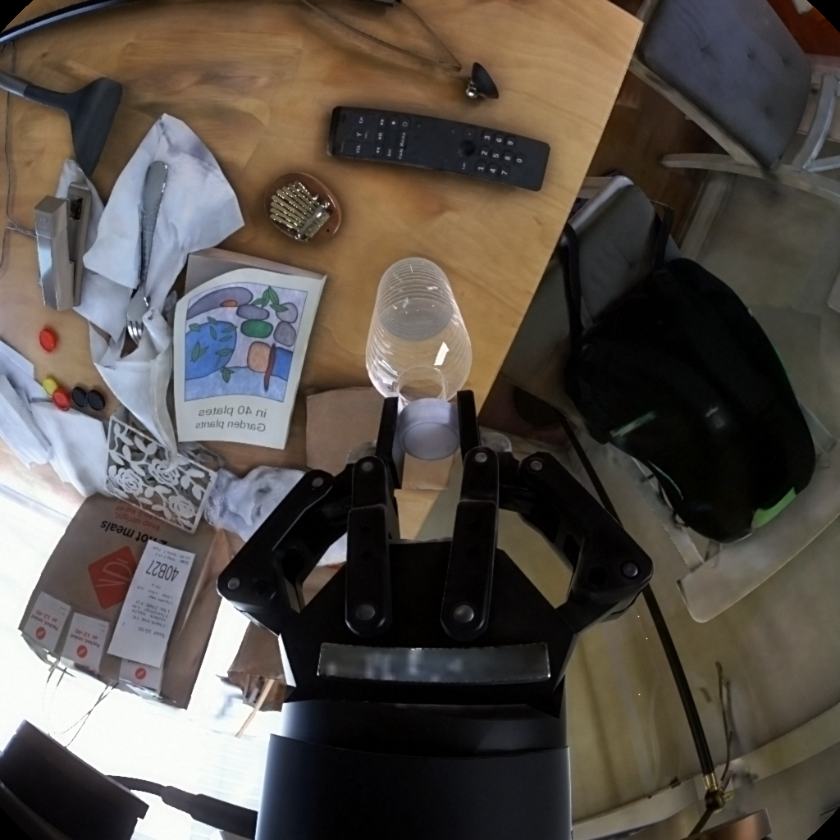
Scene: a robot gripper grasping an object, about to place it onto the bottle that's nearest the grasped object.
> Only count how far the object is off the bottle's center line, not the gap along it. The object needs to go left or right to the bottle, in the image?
Left
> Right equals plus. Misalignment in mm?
3.2 mm
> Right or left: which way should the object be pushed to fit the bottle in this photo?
It should be pushed to the left.
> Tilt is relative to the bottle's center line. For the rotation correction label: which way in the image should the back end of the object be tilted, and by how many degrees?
Right, 4°
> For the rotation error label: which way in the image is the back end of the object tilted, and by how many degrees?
Left, 4°
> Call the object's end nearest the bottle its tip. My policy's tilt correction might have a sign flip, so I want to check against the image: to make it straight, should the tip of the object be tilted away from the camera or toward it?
The tip should be tilted away from the camera.
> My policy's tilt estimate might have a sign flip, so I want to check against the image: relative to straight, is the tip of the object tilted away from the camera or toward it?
The tip is tilted toward the camera.
